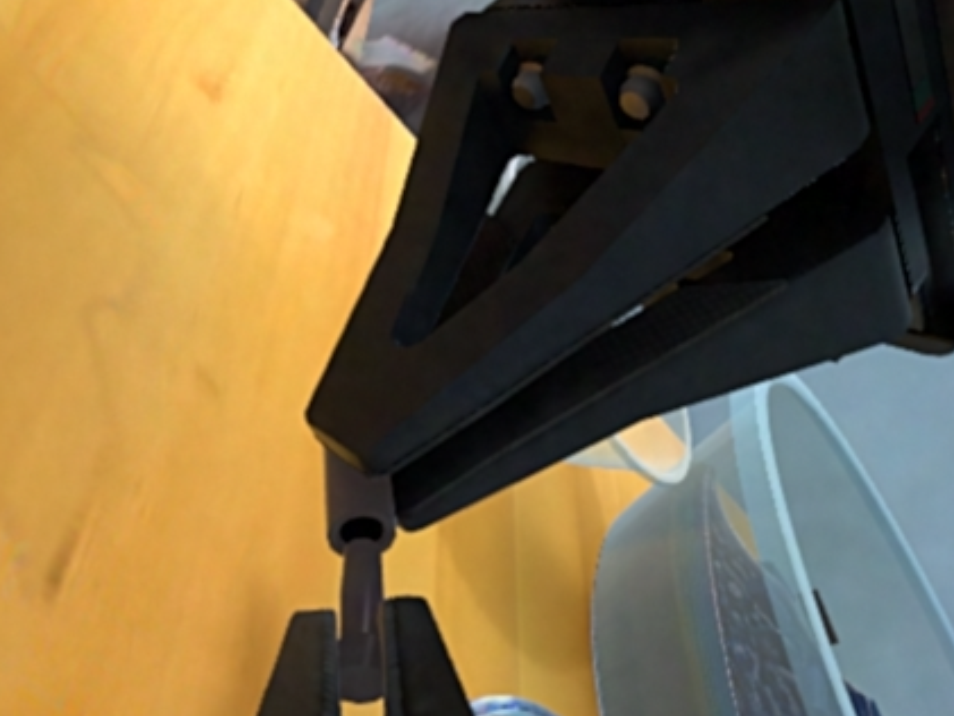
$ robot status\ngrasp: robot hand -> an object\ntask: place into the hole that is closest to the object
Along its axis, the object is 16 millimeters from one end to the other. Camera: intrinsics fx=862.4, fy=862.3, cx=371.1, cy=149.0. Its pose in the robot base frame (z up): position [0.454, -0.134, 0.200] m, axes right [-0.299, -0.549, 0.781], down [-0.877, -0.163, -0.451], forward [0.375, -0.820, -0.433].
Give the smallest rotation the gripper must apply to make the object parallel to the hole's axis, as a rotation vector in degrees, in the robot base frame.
[3, 3, 1]
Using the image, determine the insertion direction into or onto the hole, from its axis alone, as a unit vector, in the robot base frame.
[0.72, -0.64, -0.25]
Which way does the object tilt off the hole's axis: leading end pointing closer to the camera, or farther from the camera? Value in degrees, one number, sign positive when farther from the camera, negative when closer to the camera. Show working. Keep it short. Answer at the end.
Leading end at (362, 551)
10 mm back along its center line: (361, 630)
If it were straight, that would be at (367, 628)
The difference has a component of 1.7 px farther from the camera
At about 6.21 px/mm, that's 1.7 / 6.21 = 0.3 mm
Its back end leans asin(0.3 / 10) = 2° that way, so its leading end points closer to the camera
So: -2
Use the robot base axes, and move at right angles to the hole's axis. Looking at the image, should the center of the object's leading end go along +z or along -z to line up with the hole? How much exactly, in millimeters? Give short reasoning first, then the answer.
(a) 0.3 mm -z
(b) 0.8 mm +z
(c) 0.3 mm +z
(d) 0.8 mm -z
Move right ≈ 0.0 mm, along [-0.23, -0.57, 0.79]
Move farther from the camera ≈ -1.5 mm, along [-0.65, -0.51, -0.56]
z: 0.0 × 0.79 + -1.5 × -0.56 = 0.8 mm
So: b
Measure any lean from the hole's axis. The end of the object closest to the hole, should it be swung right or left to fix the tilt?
It should be swung left.
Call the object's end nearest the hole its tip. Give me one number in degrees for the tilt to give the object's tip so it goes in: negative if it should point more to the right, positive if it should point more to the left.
+4°
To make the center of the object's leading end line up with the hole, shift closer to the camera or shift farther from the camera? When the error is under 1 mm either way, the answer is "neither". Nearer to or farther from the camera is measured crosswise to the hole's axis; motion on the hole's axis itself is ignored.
Closer
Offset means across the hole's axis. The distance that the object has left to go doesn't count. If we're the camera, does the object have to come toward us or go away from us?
toward us
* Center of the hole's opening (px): (362, 535)
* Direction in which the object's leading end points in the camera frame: [0.01, -0.44, 0.90]
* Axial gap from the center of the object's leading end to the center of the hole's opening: 1.1 mm
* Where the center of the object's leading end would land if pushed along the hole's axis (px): (362, 544)
